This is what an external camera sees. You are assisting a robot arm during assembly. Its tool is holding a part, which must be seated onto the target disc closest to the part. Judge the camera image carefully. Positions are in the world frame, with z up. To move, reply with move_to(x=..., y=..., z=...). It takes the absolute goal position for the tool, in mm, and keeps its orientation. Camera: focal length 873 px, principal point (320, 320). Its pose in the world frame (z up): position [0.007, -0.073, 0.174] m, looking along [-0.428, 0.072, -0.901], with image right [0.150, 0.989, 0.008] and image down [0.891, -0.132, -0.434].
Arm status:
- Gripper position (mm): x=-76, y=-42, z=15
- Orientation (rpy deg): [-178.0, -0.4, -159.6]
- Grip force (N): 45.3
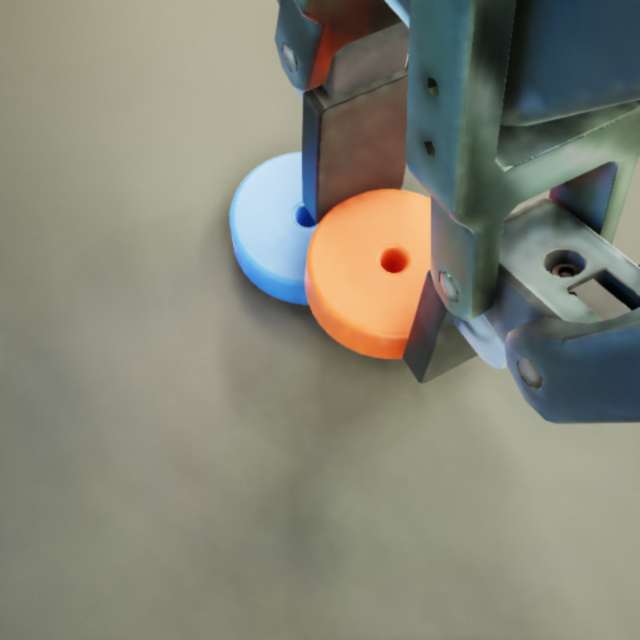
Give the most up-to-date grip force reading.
45.3 N
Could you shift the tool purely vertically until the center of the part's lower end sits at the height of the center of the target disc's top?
move_to(x=-76, y=-42, z=13)
